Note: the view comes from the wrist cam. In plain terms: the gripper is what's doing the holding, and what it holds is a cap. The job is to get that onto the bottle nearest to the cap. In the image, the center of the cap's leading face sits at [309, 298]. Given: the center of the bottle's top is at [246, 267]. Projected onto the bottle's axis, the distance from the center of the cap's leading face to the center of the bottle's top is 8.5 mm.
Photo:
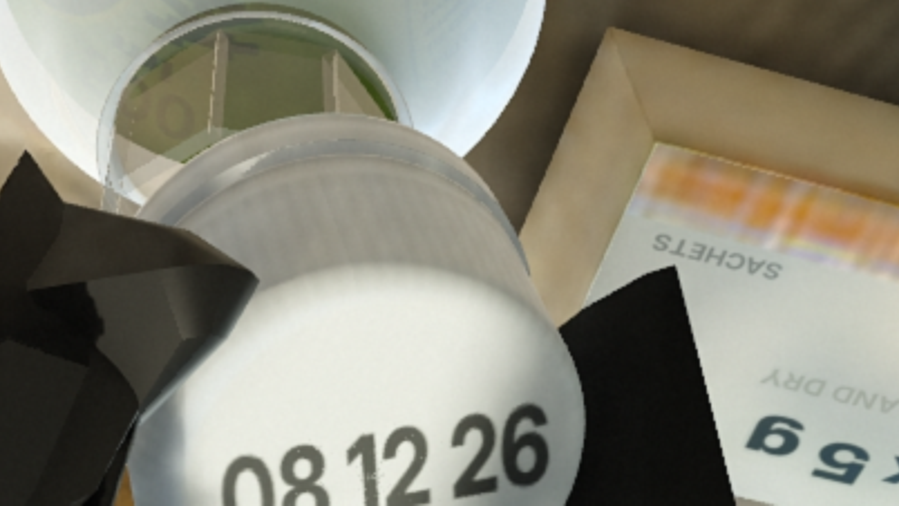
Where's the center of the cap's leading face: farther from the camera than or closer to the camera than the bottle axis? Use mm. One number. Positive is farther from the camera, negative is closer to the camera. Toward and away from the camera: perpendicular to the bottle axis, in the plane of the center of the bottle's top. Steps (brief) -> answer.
Leading end at [309, 298], bottle at [246, 267]
Gap along the axis ≈ 8.5 mm
Pushed straight on, it lands at [309, 235]
Its miss has a component of 32.5 px closer to the camera
Scale that way ≈ 10.37 px/mm
Offset = 32.5 / 10.37 = 3.1 mm
Answer: -3.1
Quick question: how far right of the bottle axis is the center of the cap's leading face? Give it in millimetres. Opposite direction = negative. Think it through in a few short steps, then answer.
Leading end at [309, 298], bottle at [246, 267]
Gap along the axis ≈ 8.5 mm
Pushed straight on, it lands at [309, 235]
Its miss has a component of 61.6 px right
Scale that way ≈ 12.39 px/mm
Offset = 61.6 / 12.39 = 5.0 mm
Answer: +5.0
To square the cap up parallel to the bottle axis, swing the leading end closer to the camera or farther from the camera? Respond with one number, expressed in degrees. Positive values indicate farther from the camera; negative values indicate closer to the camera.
-3
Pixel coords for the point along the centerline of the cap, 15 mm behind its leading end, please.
[351, 417]
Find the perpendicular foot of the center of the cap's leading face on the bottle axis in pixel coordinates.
[244, 331]
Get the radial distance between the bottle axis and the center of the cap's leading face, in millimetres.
5.9
